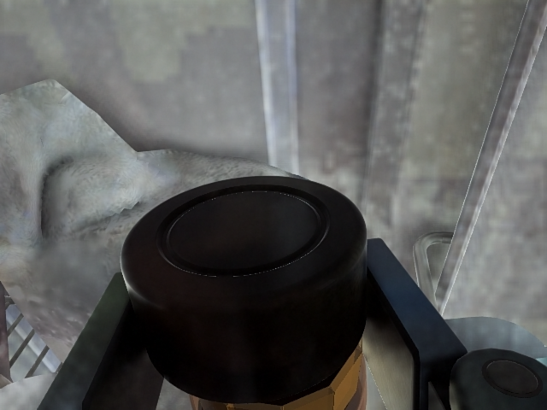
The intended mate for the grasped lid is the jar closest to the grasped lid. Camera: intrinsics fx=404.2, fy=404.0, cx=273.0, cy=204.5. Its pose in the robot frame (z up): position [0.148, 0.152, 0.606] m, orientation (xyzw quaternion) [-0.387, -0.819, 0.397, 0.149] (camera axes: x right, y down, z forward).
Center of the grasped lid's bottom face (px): x=255, y=305
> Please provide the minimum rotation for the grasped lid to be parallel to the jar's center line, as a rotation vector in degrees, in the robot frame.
[-9, 9, 0]
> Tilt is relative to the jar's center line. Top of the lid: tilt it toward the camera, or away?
Toward
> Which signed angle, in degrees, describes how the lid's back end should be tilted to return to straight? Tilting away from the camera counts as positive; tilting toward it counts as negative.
-12°
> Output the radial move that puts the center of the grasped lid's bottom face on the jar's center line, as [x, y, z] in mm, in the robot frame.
[-2.1, 1.8, 0.0]
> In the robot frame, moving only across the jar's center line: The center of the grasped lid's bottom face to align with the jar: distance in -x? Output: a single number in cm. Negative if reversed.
0.21
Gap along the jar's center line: 0.56 cm
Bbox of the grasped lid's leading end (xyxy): [145, 244, 366, 404]
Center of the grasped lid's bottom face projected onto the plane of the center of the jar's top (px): x=258, y=321
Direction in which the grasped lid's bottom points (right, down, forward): [0.08, 0.88, 0.46]
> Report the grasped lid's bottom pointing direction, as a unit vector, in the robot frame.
[0.15, 0.16, -0.98]
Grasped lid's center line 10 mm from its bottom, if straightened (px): x=251, y=273
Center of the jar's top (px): x=271, y=319
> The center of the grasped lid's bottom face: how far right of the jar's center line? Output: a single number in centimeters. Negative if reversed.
-0.28
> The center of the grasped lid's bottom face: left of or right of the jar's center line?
Left
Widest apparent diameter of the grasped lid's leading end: 224 px
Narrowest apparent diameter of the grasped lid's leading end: 157 px
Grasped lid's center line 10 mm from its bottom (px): x=250, y=265
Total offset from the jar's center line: 0.28 cm
